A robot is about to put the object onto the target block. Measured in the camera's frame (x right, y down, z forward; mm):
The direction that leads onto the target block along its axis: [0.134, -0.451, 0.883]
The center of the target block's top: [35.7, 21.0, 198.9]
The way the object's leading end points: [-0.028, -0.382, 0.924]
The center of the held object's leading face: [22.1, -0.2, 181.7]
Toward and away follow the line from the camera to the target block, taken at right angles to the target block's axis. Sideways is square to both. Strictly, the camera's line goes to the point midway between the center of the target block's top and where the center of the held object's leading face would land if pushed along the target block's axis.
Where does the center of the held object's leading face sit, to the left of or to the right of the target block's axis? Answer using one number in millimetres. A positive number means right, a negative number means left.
-10.9

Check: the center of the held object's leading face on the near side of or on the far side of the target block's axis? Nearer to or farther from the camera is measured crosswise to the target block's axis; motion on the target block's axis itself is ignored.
near side

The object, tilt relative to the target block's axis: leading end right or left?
left

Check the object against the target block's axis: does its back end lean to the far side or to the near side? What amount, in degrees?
4° to the near side
